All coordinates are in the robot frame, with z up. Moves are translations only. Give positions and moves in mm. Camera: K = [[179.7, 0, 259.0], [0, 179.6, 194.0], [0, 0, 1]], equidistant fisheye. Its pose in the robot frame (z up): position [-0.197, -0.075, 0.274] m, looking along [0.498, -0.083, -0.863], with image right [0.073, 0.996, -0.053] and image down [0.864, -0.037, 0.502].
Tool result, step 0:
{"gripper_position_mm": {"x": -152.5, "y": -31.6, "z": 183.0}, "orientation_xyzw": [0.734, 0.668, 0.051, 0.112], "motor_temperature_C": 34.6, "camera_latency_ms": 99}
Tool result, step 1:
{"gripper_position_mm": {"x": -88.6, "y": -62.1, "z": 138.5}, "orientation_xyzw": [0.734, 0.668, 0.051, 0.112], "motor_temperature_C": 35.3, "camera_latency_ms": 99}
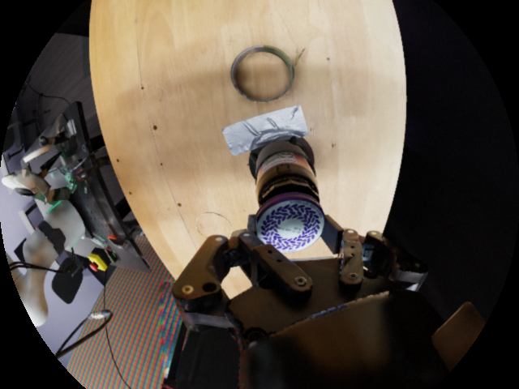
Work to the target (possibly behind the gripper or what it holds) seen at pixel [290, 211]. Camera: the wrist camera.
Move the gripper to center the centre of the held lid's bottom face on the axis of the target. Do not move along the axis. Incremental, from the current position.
{"x": -6.2, "y": 1.7, "z": 0.0}
